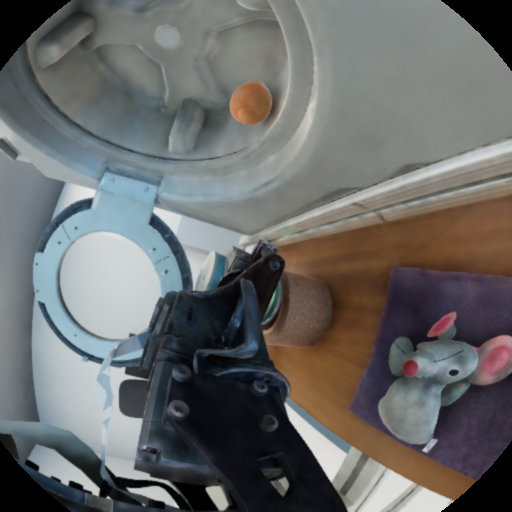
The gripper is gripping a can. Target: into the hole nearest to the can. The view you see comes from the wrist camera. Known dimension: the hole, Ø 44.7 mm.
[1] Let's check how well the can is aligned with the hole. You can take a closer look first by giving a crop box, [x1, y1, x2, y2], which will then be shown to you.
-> [170, 220, 320, 370]
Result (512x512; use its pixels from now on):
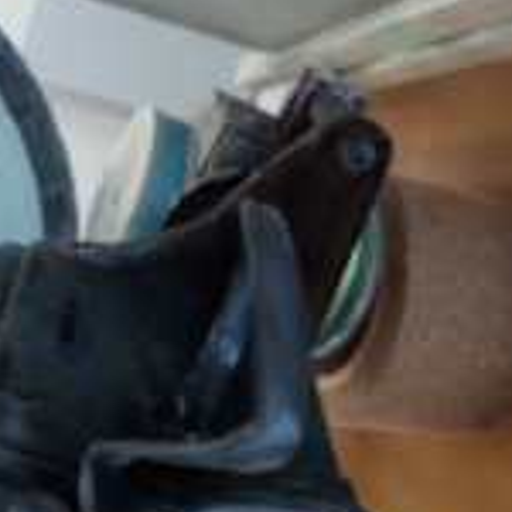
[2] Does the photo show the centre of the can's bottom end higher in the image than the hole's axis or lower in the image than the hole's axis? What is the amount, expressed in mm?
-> higher, 4.8 mm
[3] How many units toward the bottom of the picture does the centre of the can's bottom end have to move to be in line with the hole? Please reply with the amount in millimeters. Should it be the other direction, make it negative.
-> 4.8
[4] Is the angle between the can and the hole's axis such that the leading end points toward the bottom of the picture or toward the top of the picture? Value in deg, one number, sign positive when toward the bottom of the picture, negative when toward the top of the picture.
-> 5
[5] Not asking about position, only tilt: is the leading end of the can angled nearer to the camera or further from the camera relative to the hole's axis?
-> further
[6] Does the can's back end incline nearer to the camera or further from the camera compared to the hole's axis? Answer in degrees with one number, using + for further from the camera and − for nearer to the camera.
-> -3
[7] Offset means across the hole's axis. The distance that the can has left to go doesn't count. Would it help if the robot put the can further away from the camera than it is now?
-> Yes
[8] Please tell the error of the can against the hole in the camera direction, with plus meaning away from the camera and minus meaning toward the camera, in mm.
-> -8.4 mm
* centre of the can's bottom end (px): [331, 272]
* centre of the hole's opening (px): [333, 291]
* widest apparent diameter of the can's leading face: 175 px
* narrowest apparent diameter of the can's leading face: 87 px
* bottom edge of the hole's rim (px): [316, 374]
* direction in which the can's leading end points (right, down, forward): [0.85, 0.36, 0.39]
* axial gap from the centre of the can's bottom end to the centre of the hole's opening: 6.0 mm
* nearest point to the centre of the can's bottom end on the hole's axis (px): [313, 287]
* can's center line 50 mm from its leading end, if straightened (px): [135, 228]
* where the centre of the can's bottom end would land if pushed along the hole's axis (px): [352, 276]
